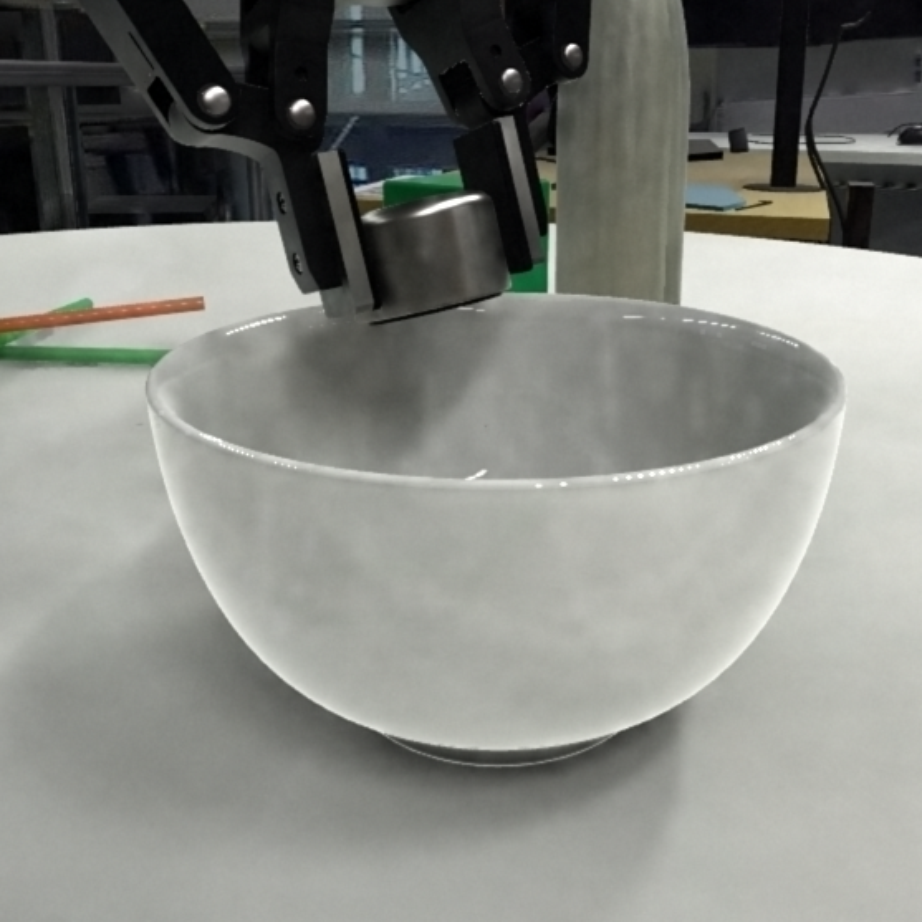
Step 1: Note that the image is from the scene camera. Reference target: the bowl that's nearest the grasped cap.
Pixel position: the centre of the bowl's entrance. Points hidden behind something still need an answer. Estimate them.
(497, 359)
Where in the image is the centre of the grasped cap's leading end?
(435, 309)
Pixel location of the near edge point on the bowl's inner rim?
(512, 482)
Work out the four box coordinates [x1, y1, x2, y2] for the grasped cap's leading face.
[357, 291, 512, 328]
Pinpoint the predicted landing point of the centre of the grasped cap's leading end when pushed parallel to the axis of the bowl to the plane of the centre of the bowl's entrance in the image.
(435, 337)
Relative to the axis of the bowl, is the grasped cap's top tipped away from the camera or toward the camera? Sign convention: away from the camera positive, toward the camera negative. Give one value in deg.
+10
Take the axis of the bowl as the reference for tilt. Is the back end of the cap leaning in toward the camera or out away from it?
away
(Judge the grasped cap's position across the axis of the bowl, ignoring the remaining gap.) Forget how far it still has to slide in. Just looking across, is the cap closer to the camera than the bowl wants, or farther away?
farther away
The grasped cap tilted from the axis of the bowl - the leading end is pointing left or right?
Right
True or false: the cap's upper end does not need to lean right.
false
